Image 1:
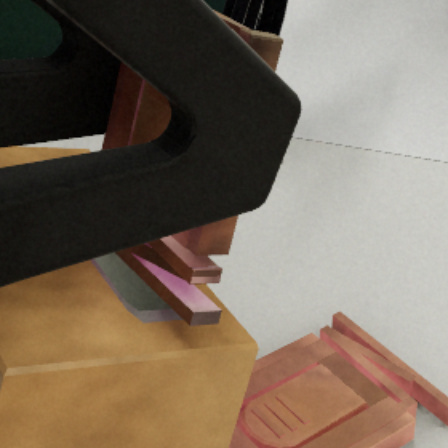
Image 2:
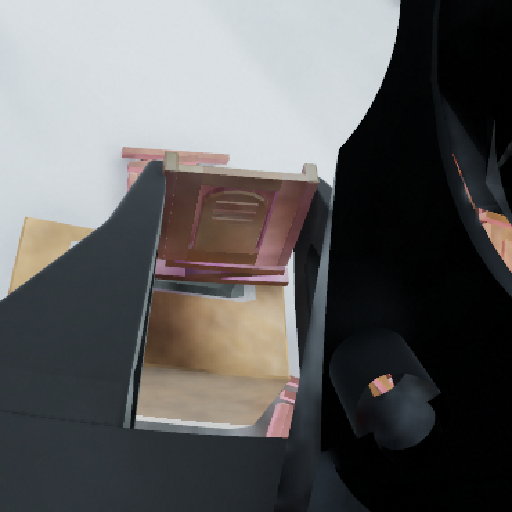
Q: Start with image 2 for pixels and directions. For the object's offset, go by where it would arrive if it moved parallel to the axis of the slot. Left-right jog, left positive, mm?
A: 11 mm

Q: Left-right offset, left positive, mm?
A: -11 mm

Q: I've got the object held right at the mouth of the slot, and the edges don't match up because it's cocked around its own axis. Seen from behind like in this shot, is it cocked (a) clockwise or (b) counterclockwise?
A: b

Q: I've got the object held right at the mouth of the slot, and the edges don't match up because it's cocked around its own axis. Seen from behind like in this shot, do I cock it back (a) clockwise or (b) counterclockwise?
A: a

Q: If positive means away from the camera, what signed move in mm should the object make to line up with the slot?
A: -3 mm

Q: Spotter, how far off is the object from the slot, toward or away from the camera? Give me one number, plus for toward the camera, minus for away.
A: -3 mm

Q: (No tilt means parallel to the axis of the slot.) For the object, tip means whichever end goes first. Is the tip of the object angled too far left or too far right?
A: Too far right

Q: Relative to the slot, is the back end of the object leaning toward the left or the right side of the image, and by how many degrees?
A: Toward the left side, 4.9 degrees

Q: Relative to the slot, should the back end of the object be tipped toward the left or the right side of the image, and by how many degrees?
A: Toward the right side, 4.9 degrees
